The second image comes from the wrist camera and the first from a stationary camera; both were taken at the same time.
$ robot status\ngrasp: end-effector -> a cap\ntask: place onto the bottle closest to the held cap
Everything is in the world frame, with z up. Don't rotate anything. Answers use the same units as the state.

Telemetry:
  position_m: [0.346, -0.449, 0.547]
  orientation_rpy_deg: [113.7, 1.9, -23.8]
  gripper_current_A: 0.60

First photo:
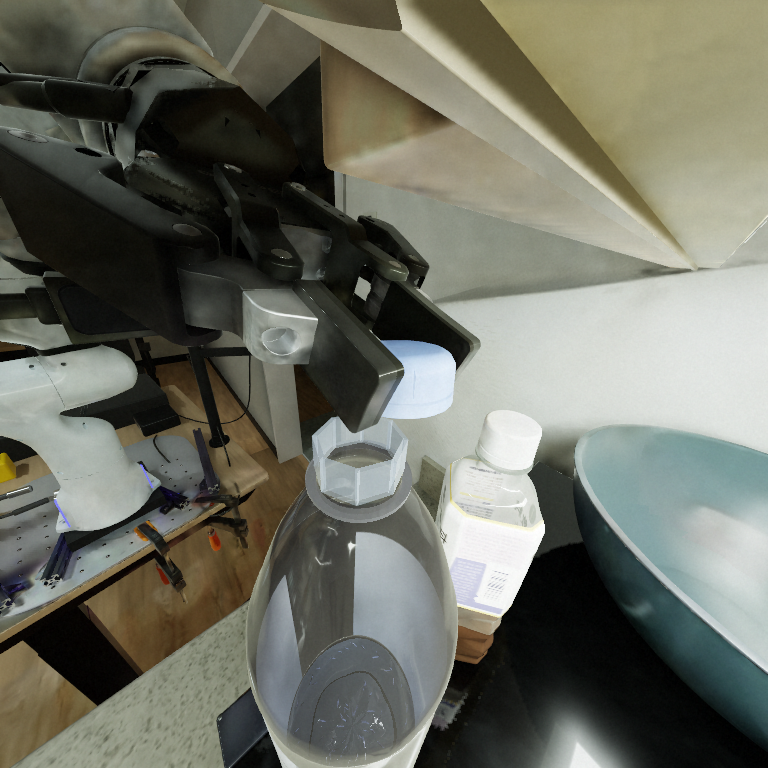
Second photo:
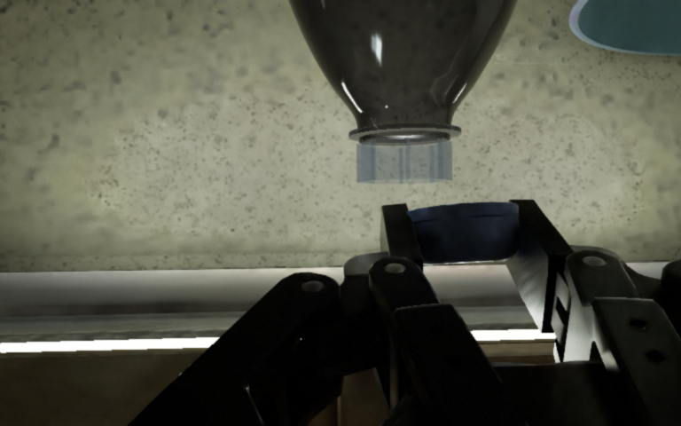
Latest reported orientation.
[113.7, 1.9, -23.8]
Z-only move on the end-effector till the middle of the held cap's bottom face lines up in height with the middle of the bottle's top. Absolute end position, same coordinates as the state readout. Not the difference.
[0.346, -0.449, 0.539]
